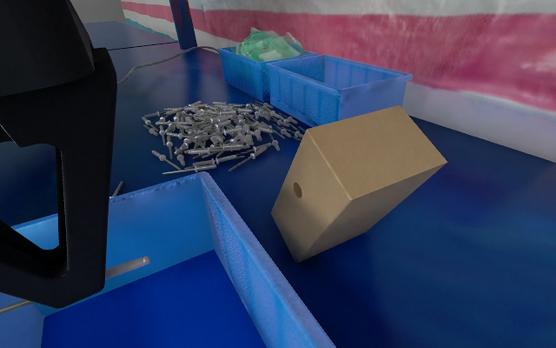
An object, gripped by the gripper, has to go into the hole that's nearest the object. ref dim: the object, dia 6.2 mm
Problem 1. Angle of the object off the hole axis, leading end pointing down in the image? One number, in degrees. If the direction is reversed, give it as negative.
1
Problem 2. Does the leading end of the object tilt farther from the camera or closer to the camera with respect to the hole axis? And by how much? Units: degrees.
farther, 1 degree
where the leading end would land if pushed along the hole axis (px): (304, 201)
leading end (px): (150, 258)
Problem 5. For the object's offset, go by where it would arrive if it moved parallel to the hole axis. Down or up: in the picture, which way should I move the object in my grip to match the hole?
up
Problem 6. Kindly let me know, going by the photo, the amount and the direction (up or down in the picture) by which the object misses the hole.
Down, 6.1 mm
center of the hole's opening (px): (297, 190)
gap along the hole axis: 67.1 mm
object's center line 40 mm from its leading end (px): (17, 305)
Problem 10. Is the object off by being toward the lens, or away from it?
Toward the lens, 2.8 mm.
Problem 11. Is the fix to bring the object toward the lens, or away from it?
Away from the lens, 2.8 mm.
